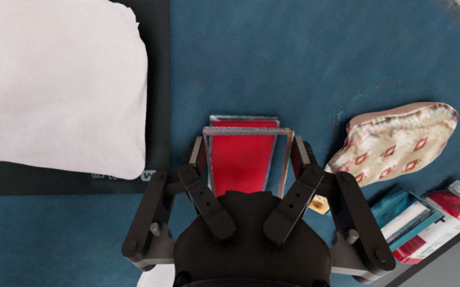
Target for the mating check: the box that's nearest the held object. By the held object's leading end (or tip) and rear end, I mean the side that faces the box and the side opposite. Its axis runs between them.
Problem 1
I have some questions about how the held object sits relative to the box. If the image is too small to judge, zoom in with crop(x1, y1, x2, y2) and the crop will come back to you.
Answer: crop(170, 90, 350, 270)
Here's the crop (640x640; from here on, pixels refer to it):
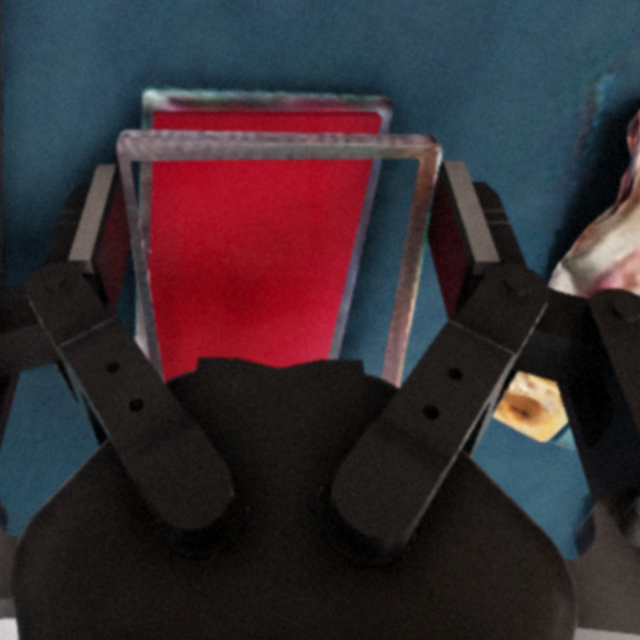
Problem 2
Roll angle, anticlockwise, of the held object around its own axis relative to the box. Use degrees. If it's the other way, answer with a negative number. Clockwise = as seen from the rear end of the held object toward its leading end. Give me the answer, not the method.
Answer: +8
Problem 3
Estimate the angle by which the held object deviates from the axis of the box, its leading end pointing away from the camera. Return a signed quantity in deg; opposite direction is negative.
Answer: -2
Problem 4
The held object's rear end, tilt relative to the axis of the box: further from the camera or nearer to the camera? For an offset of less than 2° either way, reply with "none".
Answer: none
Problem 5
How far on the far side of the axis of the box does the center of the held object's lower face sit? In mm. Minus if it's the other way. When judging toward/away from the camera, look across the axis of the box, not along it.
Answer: -3.2
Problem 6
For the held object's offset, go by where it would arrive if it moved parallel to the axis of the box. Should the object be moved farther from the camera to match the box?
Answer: Yes
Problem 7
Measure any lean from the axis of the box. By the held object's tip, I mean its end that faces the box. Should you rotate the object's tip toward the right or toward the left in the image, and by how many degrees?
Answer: Toward the left, 15°
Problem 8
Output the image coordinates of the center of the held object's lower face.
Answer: (275, 311)
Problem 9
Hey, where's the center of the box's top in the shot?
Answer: (252, 268)
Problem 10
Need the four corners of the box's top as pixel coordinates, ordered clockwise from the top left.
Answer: (153, 113), (384, 115), (324, 382), (142, 396)
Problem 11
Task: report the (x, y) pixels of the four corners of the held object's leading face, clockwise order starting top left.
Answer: (117, 130), (446, 127), (386, 438), (162, 433)
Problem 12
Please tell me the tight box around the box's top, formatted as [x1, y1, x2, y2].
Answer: [142, 113, 384, 396]
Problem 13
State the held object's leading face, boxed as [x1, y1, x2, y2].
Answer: [117, 127, 446, 438]
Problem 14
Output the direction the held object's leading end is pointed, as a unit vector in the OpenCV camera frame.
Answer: [0.05, -0.58, 0.81]
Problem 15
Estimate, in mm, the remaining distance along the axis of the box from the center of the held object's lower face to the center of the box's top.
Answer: 27.6 mm
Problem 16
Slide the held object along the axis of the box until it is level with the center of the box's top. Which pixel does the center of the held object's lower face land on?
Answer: (254, 259)
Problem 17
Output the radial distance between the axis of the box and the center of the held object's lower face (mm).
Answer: 3.7
